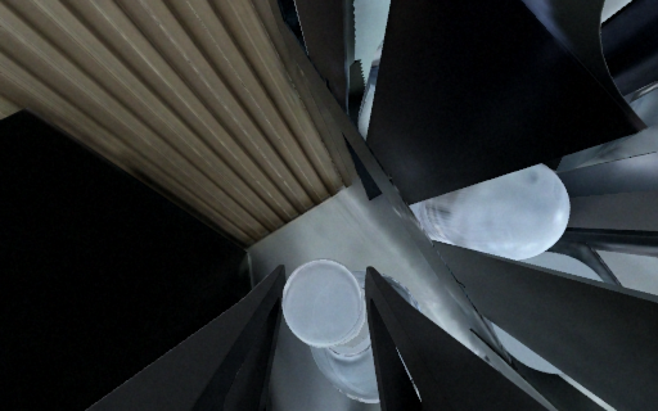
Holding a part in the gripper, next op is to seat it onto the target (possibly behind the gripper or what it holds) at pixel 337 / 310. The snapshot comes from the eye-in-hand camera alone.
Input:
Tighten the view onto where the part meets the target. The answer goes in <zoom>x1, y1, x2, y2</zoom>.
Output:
<zoom>280, 240, 410, 370</zoom>
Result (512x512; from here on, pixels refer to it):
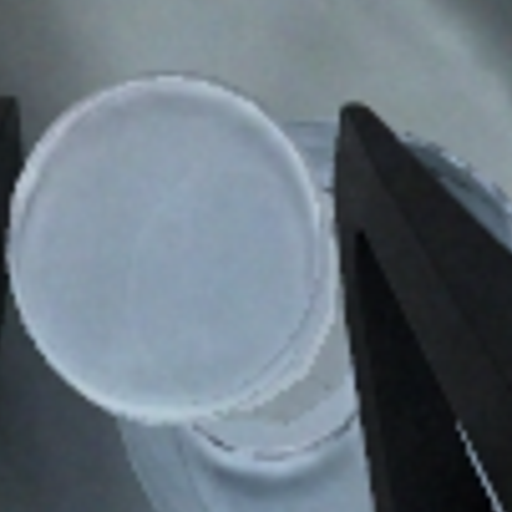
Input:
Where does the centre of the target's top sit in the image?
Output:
(227, 277)
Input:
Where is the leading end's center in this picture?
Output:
(174, 245)
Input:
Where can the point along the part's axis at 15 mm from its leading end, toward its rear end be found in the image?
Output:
(177, 232)
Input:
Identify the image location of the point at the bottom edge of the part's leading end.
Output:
(171, 427)
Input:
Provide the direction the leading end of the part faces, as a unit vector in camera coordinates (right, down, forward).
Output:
[-0.04, 0.50, 0.86]
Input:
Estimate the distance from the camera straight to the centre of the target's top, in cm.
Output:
14.9 cm
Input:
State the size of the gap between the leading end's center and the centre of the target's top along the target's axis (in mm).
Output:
20.0
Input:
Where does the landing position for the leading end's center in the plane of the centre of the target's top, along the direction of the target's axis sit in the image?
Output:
(224, 278)
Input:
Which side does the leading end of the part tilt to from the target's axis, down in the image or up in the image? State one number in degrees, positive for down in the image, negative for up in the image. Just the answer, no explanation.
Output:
-9
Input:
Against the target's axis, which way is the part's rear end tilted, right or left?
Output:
right
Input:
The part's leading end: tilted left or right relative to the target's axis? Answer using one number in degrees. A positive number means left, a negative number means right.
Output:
24
